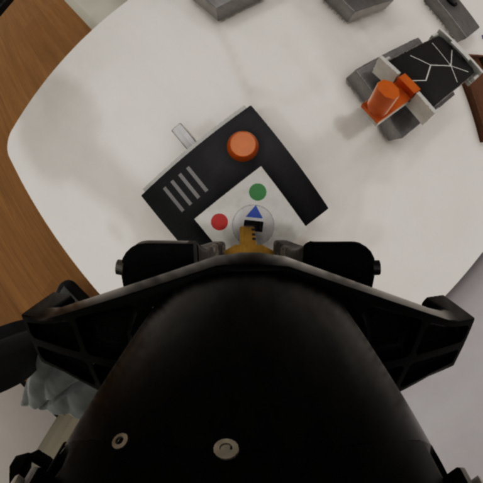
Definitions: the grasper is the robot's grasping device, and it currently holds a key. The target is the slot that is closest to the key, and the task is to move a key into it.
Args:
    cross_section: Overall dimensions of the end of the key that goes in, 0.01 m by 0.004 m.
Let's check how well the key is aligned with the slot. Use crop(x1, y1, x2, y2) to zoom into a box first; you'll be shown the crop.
crop(200, 200, 300, 300)
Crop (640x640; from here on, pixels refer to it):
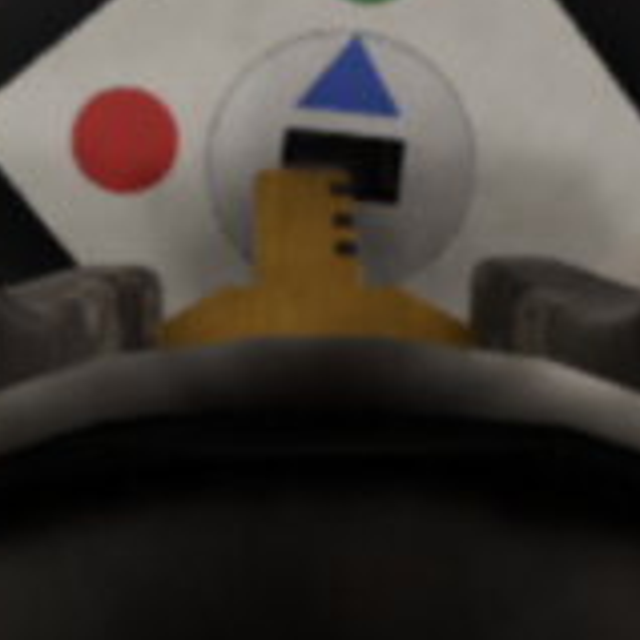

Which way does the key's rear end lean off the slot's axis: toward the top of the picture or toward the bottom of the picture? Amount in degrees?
Down, 20 deg

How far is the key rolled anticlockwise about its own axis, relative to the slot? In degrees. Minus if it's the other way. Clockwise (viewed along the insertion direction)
6

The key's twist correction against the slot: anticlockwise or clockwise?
The twist correction is clockwise.
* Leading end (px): x=299, y=174
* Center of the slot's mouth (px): x=341, y=166
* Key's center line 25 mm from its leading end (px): x=308, y=312
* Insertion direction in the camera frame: [-0.01, -0.25, 0.97]
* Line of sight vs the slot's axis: 11 deg

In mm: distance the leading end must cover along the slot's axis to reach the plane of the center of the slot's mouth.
Can't tell exactly from nearly end-on: about 0 to 8 mm. A look from the side would settle it.
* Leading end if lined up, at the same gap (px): x=344, y=176
